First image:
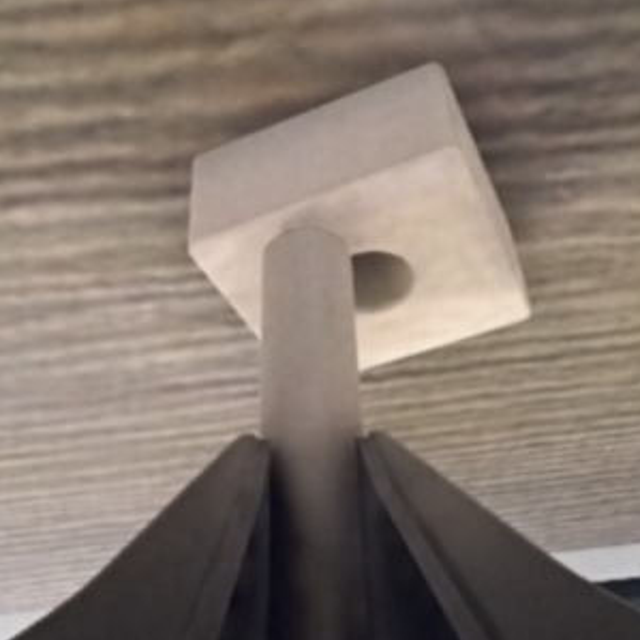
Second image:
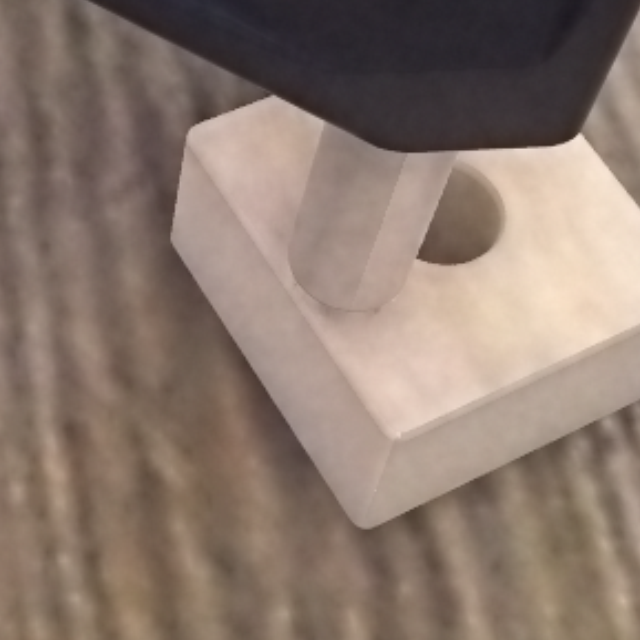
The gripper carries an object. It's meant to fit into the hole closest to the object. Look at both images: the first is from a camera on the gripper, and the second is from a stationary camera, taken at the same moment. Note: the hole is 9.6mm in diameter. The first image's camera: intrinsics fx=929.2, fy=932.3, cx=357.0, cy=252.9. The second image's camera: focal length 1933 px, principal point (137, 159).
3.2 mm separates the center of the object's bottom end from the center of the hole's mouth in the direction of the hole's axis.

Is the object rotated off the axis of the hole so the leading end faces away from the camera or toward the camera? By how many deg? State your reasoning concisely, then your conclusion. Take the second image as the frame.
If it were straight, the object would be seen about 35° from end-on
It's seen about 34° from end-on
Its rear end leans 35 - 34 = 1° toward the camera, so its leading end points away from the camera
Answer: away, 1 degree

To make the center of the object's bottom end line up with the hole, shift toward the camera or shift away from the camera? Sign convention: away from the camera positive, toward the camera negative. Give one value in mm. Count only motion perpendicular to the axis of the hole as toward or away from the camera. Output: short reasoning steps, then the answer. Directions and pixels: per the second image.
The second image: leading end at (347, 262), hole at (440, 206)
The first image: leading end at (306, 255), hole at (370, 285)
Let g be the gap along the axis, d the offset away from the second image's camera, and s the offset to the right in the second image
s ≈ -5.2 mm
In the second image it looks -5.9 mm out along the axis: 0.61 g + 0.79 d + 0.02 s = -5.9
In the first image it looks -5.9 mm across the axis (right is positive): 0.87 d - 0.49 s = -5.9
Solving: g = 3.1 mm, d = -9.7 mm
Answer: 9.7

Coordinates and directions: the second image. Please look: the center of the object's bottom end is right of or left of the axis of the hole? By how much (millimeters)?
left, 5.2 mm
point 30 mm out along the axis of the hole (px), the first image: (401, 541)
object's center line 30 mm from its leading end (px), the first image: (311, 536)
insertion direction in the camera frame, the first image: [-0.08, -0.72, 0.69]
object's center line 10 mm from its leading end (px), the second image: (373, 184)
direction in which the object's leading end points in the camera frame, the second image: [-0.09, 0.57, 0.82]
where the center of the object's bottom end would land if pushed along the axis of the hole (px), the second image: (340, 286)
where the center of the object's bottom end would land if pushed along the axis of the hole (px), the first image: (305, 232)

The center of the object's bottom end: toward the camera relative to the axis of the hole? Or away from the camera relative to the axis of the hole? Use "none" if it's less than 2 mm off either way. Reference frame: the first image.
toward

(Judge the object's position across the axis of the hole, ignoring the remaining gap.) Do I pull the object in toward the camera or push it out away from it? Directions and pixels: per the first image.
Push it out away from the camera, 9.1 mm.
